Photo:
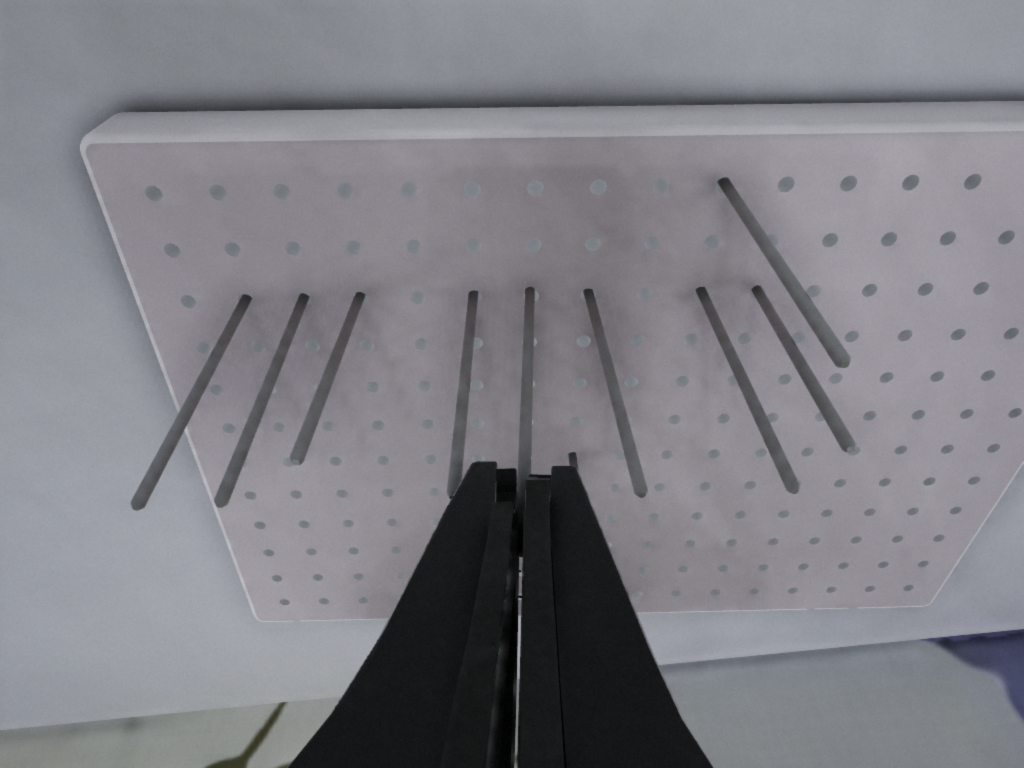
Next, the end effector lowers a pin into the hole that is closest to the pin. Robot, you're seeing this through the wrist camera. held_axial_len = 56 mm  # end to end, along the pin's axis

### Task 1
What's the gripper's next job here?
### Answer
Tilt the pin's back end 3 degrees right, pivoting on its leading end. Shift the pin 1.6 mm to the far side. Then slide it straight in.
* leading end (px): (530, 289)
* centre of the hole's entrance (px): (531, 295)
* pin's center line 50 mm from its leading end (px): (523, 515)
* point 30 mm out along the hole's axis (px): (540, 406)
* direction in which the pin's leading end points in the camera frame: [0.04, -0.63, 0.77]
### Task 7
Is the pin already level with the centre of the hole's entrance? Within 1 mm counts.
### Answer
yes
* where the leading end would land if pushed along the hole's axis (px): (529, 287)
